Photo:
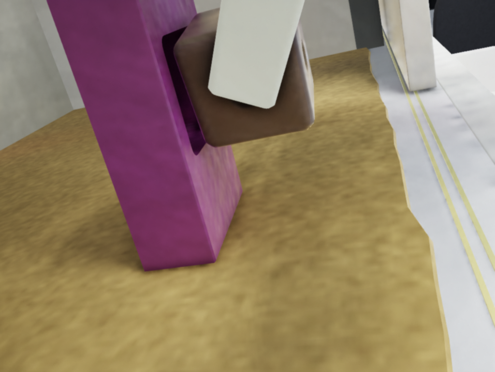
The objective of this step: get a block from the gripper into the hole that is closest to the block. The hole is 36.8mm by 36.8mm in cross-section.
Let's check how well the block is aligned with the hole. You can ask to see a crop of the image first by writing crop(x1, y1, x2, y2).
crop(120, 0, 380, 260)
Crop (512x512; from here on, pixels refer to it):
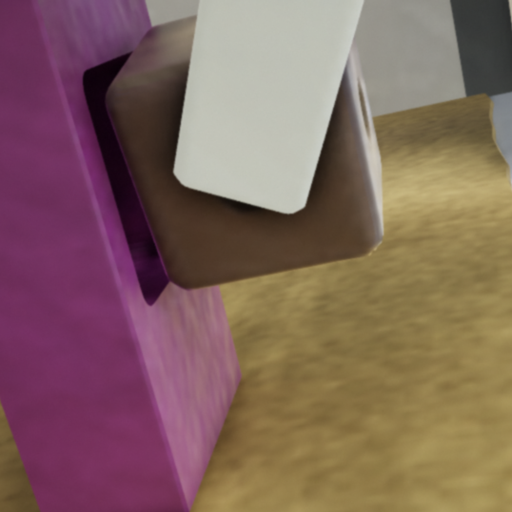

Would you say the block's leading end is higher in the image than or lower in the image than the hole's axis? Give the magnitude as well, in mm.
Higher, 1.7 mm

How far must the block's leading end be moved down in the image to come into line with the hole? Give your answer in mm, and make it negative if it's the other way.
1.7

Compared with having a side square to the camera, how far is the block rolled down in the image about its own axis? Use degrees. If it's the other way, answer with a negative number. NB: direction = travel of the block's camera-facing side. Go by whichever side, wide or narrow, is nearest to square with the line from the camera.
18.9

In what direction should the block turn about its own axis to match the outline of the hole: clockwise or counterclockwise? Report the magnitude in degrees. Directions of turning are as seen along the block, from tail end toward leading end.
Clockwise, 10.7°

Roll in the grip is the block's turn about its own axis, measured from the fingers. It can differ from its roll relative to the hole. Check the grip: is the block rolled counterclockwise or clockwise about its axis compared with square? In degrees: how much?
Counterclockwise, 3.9°
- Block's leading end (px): (155, 159)
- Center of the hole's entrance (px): (145, 171)
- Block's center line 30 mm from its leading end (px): (333, 117)
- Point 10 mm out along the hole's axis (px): (202, 159)
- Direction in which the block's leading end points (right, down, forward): [-0.96, 0.17, 0.23]
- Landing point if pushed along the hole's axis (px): (141, 162)
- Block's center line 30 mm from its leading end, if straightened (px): (334, 120)
